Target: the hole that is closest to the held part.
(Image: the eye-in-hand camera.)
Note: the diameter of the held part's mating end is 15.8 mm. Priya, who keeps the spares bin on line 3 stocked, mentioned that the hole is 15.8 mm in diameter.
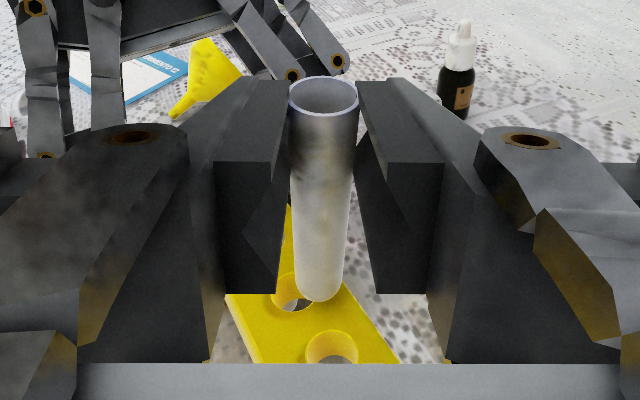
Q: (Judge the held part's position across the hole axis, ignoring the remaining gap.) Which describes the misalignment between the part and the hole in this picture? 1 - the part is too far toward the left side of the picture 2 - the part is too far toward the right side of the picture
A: 2

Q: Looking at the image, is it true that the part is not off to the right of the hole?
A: No

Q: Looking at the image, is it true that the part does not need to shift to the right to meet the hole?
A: Yes

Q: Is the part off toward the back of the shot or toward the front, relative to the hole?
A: Toward the front

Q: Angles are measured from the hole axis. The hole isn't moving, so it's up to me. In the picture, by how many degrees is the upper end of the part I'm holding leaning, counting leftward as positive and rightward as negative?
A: -5°

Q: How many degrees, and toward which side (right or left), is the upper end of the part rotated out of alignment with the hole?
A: 5° to the right
